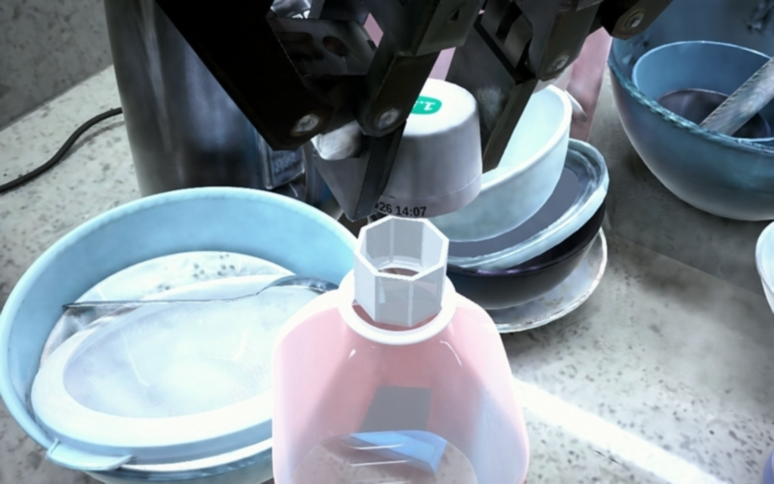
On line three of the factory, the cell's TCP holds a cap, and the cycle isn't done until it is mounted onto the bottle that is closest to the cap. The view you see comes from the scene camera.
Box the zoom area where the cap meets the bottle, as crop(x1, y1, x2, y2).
crop(260, 80, 580, 400)
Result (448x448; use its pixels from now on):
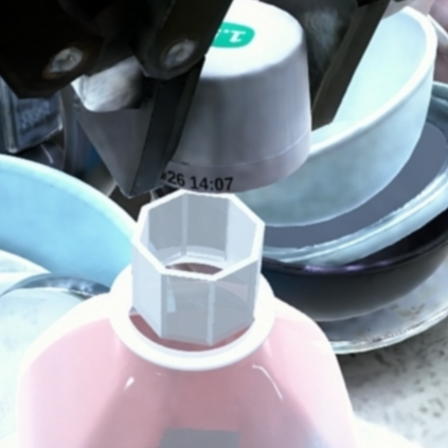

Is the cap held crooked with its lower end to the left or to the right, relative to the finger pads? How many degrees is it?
0 deg

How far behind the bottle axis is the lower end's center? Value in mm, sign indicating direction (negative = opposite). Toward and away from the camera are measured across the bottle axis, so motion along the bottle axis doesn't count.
2

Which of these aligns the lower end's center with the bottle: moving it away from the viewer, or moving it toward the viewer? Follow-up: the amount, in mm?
2 mm toward

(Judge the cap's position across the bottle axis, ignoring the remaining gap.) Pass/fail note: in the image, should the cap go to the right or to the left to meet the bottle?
To the left

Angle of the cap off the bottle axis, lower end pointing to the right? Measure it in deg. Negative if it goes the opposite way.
5

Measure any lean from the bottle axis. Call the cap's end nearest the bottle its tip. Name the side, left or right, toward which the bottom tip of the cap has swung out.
right

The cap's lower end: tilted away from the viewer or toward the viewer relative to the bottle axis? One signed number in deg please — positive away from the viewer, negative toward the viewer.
-7
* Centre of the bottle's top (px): x=198, y=232
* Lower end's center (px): x=222, y=144
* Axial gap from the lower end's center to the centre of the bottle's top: 20 mm
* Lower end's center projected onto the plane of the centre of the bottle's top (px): x=217, y=224
